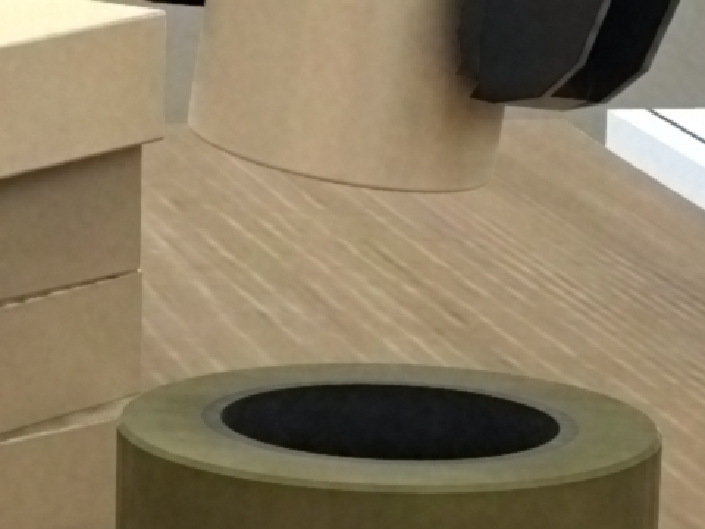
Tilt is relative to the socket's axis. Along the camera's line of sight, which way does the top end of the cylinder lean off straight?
Toward the camera
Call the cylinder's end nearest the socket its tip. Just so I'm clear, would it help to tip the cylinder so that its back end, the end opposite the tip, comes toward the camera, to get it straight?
No
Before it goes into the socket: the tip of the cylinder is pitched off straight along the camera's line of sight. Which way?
Away from the lens
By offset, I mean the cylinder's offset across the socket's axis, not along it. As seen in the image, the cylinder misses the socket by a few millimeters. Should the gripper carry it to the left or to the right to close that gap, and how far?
To the right, 5 mm
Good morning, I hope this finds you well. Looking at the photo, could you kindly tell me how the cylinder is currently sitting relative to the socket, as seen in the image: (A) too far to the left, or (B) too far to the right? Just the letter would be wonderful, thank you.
A
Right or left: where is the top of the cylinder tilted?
right
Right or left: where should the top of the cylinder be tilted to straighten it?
left
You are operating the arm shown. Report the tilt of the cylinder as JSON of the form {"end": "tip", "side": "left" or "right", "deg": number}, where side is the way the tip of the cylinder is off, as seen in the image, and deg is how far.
{"end": "tip", "side": "left", "deg": 8}
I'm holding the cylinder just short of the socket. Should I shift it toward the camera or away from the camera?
I should shift it away from the camera.
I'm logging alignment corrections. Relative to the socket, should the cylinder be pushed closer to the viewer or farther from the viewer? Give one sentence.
It should be pushed farther from the viewer.
